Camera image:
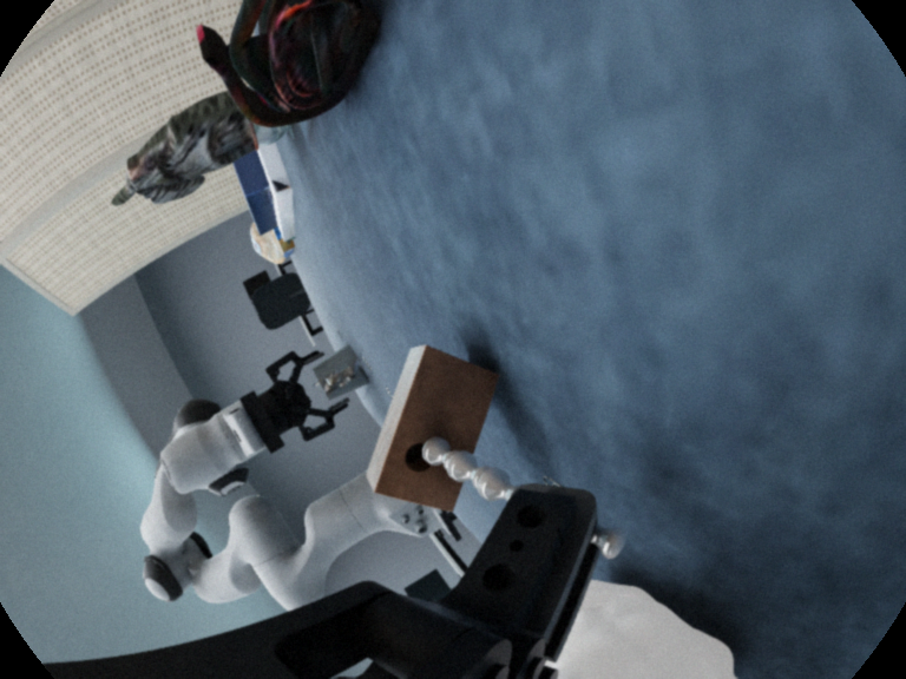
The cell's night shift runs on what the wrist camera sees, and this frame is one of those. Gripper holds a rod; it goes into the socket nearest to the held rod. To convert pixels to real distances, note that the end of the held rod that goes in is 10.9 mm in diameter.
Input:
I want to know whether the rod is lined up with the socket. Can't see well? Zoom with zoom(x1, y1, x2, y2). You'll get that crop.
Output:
zoom(370, 360, 520, 510)
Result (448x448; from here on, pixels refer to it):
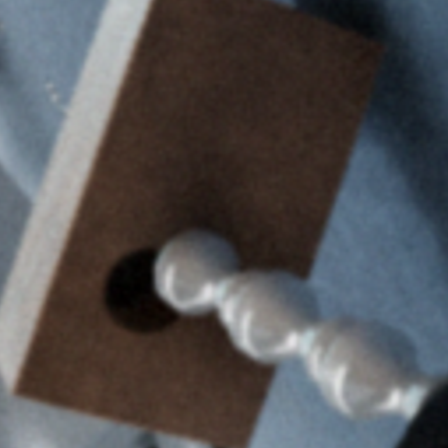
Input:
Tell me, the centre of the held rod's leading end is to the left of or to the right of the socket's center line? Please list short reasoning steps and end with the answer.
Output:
Leading end at (187, 266), socket at (147, 291)
Gap along the axis ≈ 2.3 mm
Pushed straight in, it lands at (182, 263)
Its miss has a component of 35.2 px to the right
Scale that way ≈ 7.41 px/mm
Offset = 35.2 / 7.41 = 4.8 mm
Answer: right
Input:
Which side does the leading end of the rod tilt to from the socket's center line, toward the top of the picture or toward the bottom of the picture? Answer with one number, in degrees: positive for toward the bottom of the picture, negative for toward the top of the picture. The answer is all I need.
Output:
-9
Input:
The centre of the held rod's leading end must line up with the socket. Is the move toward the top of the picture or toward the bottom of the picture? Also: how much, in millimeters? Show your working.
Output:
Leading end at (187, 266), socket at (147, 291)
Gap along the axis ≈ 2.3 mm
Pushed straight in, it lands at (182, 263)
Its miss has a component of 25.8 px toward the top of the picture
Scale that way ≈ 7.33 px/mm
Offset = 25.8 / 7.33 = 3.5 mm
Answer: down, 3.5 mm
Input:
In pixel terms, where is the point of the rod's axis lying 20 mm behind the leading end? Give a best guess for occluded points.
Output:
(285, 322)
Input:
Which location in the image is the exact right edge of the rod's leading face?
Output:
(222, 259)
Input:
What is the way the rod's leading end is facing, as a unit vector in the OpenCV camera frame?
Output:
[-0.60, -0.09, 0.79]
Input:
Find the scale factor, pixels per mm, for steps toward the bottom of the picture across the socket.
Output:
7.3
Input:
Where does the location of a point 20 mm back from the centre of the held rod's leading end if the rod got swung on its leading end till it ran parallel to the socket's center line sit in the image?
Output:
(242, 302)
